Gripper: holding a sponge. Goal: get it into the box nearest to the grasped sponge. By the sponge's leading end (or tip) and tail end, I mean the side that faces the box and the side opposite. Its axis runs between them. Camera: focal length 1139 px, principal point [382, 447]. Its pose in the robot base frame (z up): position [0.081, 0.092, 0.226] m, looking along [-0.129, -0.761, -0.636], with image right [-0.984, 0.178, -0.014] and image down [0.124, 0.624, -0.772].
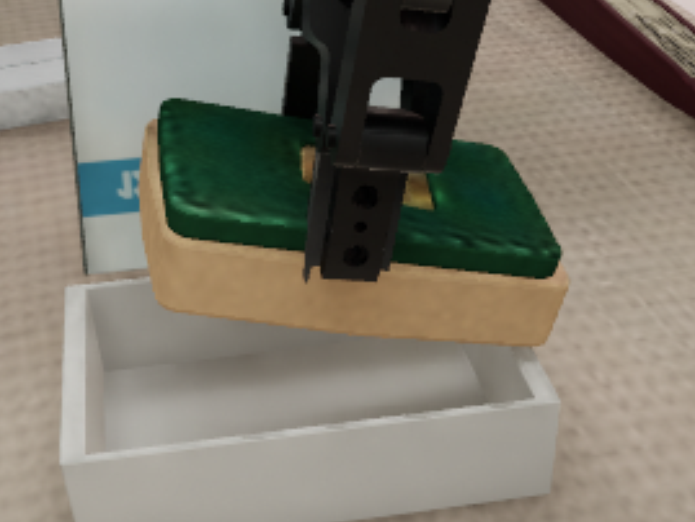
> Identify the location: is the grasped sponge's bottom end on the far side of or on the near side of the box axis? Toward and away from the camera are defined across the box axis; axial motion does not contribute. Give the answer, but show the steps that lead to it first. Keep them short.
Leading end at [339, 266], box at [296, 337]
Gap along the axis ≈ 21.1 mm
Pushed straight in, it lands at [341, 327]
Its miss has a component of 7.4 px to the far side
Scale that way ≈ 1.86 px/mm
Offset = 7.4 / 1.86 = 4.0 mm
Answer: far side
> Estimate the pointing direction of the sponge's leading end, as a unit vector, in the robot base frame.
[0.24, -0.04, -0.97]
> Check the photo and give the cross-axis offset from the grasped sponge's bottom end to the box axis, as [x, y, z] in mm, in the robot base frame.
[14.2, 2.5, 0.0]
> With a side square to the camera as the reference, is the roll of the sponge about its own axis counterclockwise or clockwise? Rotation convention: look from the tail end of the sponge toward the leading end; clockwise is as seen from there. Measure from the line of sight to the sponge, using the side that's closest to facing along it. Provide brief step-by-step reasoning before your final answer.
Across its leading end, its midline runs from [139, 244] to [520, 287]
Square to the camera, that would run from [145, 217] to [527, 315]
So it's rolled about 15° counterclockwise
Answer: counterclockwise
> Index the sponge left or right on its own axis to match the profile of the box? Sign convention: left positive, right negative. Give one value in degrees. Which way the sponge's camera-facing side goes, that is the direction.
0
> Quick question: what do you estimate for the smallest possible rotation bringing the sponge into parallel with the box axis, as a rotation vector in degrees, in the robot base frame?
[3, 14, 0]
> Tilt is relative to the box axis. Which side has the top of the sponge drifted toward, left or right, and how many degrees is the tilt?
Right, 14°
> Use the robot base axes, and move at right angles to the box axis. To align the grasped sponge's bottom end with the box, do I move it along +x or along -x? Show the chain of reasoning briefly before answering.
Move right ≈ -13.8 mm, along [-0.99, 0.10, 0.00]
Move to the far side ≈ -4.0 mm, along [-0.10, -0.99, 0.00]
x: -13.8 × -0.99 + -4.0 × -0.1 = 14.1 mm
Answer: +x
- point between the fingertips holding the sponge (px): [327, 211]
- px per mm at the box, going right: 3.4
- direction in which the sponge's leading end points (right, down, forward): [-0.23, 0.75, 0.62]
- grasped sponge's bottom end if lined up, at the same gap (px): [291, 276]
